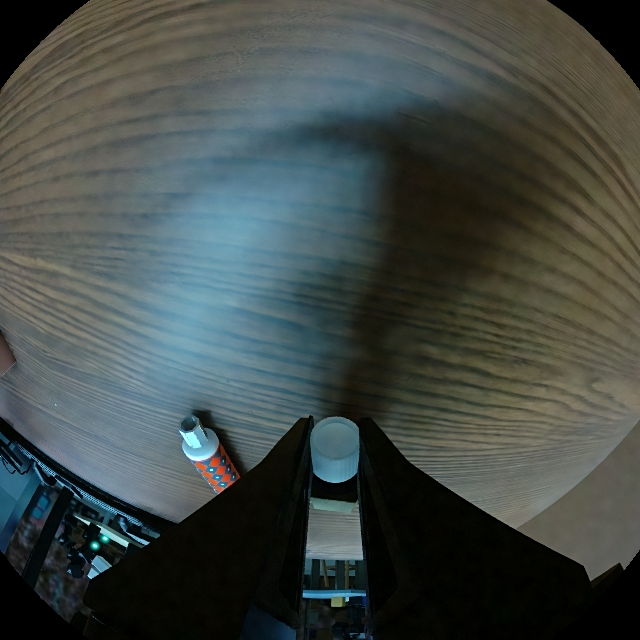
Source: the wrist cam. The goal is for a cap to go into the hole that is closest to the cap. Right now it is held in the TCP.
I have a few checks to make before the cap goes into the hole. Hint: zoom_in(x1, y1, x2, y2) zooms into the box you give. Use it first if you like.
zoom_in(280, 400, 400, 520)
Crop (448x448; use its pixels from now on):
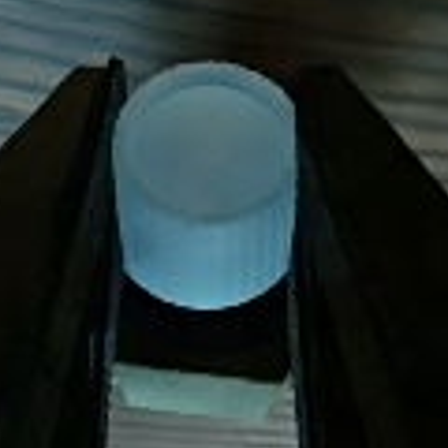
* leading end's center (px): (206, 224)
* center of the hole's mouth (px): (215, 244)
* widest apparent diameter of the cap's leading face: 191 px
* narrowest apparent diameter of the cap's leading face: 167 px
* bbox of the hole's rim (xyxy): [122, 162, 309, 332]
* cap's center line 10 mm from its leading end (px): (208, 178)
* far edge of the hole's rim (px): (219, 161)
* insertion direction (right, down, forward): [0.04, 0.75, 0.66]
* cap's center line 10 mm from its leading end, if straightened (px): (207, 187)
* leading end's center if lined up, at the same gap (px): (217, 226)
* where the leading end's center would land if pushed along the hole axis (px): (206, 242)

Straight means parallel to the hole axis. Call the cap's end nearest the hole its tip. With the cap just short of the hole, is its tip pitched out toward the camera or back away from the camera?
Out toward the camera
